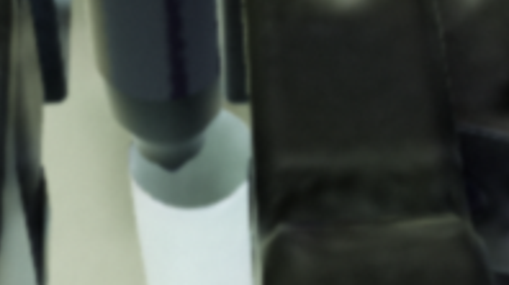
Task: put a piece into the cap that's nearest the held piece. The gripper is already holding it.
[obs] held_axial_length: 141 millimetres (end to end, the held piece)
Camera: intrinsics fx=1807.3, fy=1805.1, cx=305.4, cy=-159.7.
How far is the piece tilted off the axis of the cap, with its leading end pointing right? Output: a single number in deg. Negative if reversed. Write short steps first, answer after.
Leading end at (172,166)
20 mm back along its center line: (164,61)
If it were straight, that would be at (162,57)
The difference has a component of 1.9 px right
At about 9.67 px/mm, that's 1.9 / 9.67 = 0.2 mm
Its back end leans asin(0.2 / 20) = 1° that way, so its leading end points left
So: -1

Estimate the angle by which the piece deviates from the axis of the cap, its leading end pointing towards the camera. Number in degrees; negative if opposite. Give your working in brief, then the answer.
If it were straight, the piece would be seen about 34° from end-on
It's seen about 33° from end-on
Its back end leans 34 - 33 = 1° closer to the camera, so its leading end points farther from the camera
So: -1

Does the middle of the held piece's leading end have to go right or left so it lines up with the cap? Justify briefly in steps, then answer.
Leading end at (172,166), cap at (192,155)
Gap along the axis ≈ 0.9 mm
Pushed straight in, it lands at (173,171)
Its miss has a component of 20.5 px left
Scale that way ≈ 8.91 px/mm
Offset = 20.5 / 8.91 = 2.3 mm
So: Right

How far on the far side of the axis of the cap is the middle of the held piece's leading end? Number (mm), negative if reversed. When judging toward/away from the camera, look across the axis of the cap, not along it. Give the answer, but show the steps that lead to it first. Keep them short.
Leading end at (172,166), cap at (192,155)
Gap along the axis ≈ 0.9 mm
Pushed straight in, it lands at (173,171)
Its miss has a component of 14.5 px closer to the camera
Scale that way ≈ 7.43 px/mm
Offset = 14.5 / 7.43 = 2.0 mm
So: -2.0

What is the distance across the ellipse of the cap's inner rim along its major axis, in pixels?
124 px

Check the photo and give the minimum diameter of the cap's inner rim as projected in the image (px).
103 px

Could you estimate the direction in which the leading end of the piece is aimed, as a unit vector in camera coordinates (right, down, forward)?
[-0.01, 0.68, 0.73]
